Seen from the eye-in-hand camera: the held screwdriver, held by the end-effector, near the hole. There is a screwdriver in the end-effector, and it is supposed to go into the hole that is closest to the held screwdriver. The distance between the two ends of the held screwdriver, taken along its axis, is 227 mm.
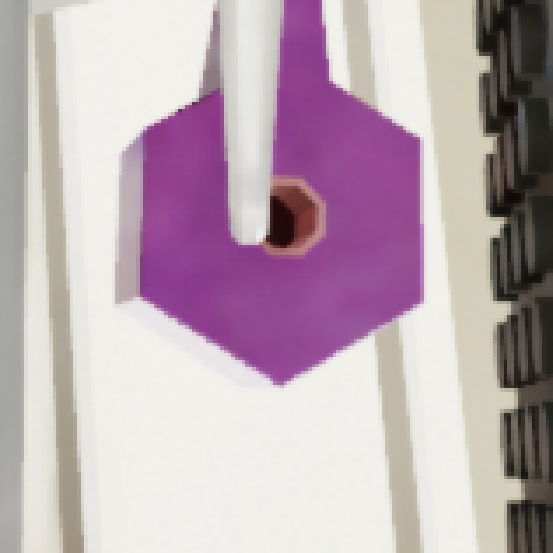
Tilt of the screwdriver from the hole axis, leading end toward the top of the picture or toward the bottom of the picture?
Down
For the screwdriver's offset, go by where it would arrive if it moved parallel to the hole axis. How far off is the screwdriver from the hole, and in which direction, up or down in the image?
3 mm down
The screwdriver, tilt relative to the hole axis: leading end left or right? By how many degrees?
Right, 11 degrees
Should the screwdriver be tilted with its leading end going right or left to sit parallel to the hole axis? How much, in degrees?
Left, 11 degrees
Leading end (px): (249, 229)
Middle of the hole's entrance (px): (285, 215)
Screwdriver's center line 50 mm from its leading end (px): (240, 117)
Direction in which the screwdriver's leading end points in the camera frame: [0.00, 0.43, 0.90]
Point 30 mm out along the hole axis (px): (331, 194)
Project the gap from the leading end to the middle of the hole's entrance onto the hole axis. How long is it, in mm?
Hard to tell when looking along the axis: roughly 7 to 35 mm. A side view would help.
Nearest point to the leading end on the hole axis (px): (302, 208)
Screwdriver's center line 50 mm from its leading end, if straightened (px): (330, 191)
